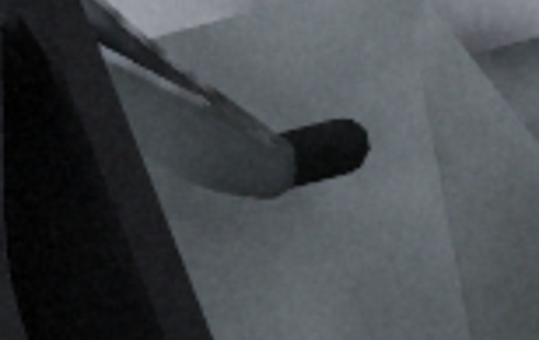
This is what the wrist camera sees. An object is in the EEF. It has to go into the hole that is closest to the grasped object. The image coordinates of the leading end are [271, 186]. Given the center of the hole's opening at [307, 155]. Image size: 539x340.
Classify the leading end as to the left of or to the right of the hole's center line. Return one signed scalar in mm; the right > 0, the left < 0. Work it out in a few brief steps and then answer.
Leading end at [271, 186], hole at [307, 155]
Gap along the axis ≈ 1.0 mm
Pushed straight in, it lands at [276, 190]
Its miss has a component of 32.8 px to the left
Scale that way ≈ 14.78 px/mm
Offset = 32.8 / 14.78 = 2.2 mm
=> -2.2
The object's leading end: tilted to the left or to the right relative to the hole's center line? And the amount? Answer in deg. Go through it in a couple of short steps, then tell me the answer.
Leading end at [271, 186]
20 mm back along its center line: [146, 101]
If it were straight, that would be at [161, 88]
The difference has a component of 15.4 px to the left
At about 16.19 px/mm, that's 15.4 / 16.19 = 1.0 mm
Its tail end leans asin(1.0 / 20) = 3° that way, so its leading end points to the right
=> 3° right
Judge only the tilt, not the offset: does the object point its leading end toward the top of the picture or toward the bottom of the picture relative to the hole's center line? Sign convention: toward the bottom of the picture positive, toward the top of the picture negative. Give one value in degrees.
-2
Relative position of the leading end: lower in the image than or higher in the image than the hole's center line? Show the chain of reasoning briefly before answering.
Leading end at [271, 186], hole at [307, 155]
Gap along the axis ≈ 1.0 mm
Pushed straight in, it lands at [276, 190]
Its miss has a component of 31.2 px toward the bottom of the picture
Scale that way ≈ 14.72 px/mm
Offset = 31.2 / 14.72 = 2.1 mm
=> Lower
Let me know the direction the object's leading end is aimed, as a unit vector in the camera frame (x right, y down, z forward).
[0.46, 0.37, 0.80]
